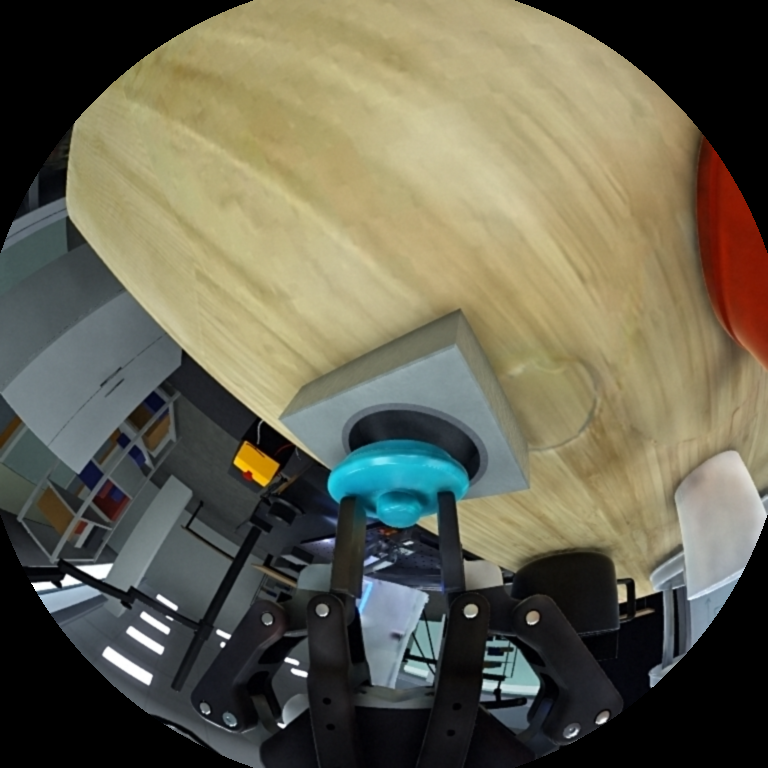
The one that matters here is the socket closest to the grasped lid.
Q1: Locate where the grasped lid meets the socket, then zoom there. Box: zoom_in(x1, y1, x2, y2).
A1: zoom_in(260, 330, 500, 570)
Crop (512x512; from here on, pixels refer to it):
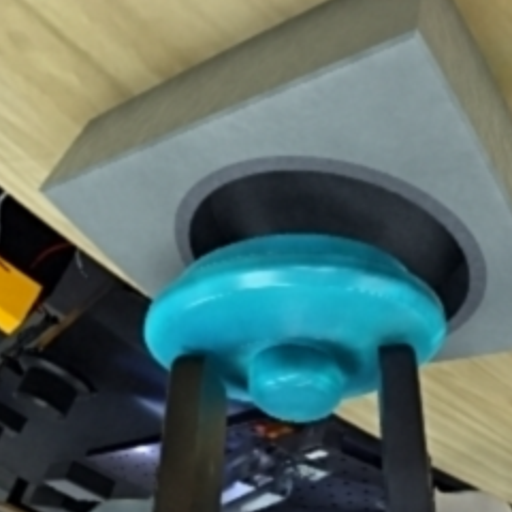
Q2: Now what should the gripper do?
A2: Tilt the grasped lid's back end 16° left, pivoting on its leading end. Shift the grasped lid 4.0 mm right and 2.9 mm towards the camera. Then guide it straight in.
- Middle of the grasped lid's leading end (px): (293, 303)
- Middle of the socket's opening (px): (323, 273)
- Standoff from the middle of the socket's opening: 6.8 mm
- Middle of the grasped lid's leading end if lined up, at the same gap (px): (316, 301)
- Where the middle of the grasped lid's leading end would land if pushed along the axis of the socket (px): (302, 275)
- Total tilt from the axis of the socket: 16°
